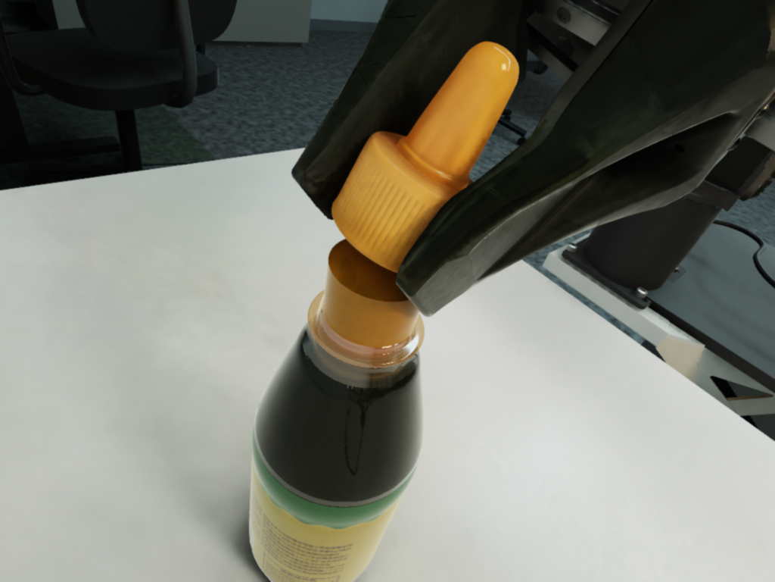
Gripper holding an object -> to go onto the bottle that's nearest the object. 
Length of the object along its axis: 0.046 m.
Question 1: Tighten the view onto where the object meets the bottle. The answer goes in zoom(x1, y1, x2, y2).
zoom(240, 0, 690, 450)
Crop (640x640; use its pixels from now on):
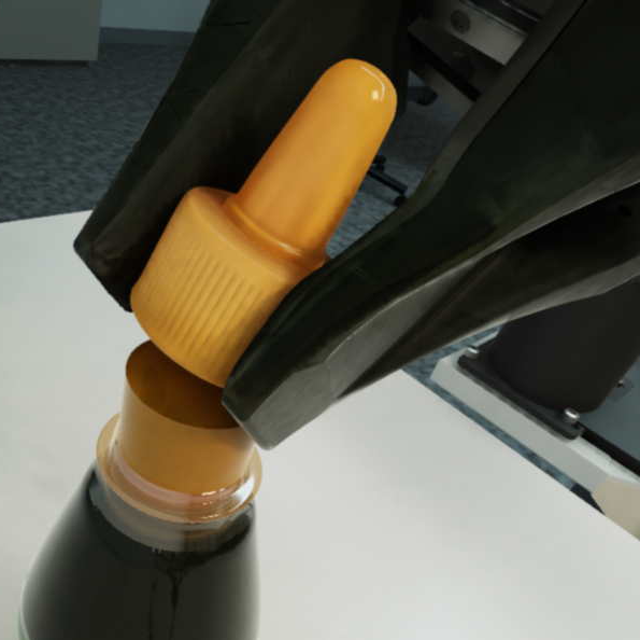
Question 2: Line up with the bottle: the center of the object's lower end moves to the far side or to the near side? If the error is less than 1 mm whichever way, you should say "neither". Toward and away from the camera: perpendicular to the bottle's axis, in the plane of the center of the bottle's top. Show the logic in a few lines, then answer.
Bottom at (211, 335), bottle at (200, 377)
Gap along the axis ≈ 4.5 mm
Pushed straight on, it lands at (206, 356)
Its miss has a component of 22.2 px to the far side
Scale that way ≈ 3.4 px/mm
Offset = 22.2 / 3.4 = 6.5 mm
Answer: near side
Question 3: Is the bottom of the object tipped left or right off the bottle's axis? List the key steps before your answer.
Bottom at (211, 335)
30 mm back along its center line: (309, 177)
If it were straight, that would be at (256, 160)
The difference has a component of 56.3 px right
At about 6.92 px/mm, that's 56.3 / 6.92 = 8.1 mm
Its back end leans asin(8.1 / 30) = 16° that way, so its bottom points left
Answer: left
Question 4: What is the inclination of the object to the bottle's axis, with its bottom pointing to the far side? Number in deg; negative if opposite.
-6
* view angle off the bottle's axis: 53 degrees
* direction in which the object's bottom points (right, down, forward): [-0.47, 0.71, 0.52]
